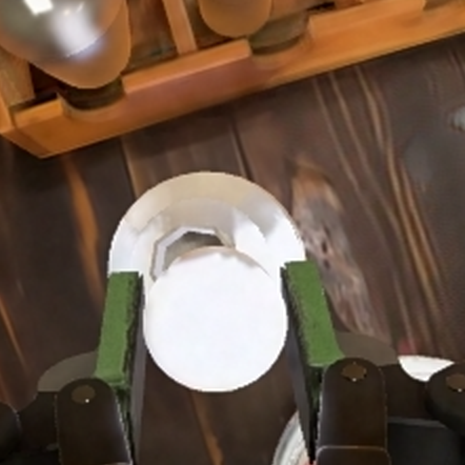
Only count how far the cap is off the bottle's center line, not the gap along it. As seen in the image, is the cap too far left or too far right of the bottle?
Too far right
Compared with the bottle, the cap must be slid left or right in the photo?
Left
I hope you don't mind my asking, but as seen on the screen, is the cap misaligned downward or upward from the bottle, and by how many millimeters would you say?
Downward, 12.4 mm
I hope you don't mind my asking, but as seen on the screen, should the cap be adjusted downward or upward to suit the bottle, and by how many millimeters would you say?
Upward, 12.4 mm
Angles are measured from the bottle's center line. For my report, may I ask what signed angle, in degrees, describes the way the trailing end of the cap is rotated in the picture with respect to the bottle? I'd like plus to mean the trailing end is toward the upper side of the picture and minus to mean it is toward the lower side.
-7°
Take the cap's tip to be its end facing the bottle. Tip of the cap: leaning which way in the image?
Left
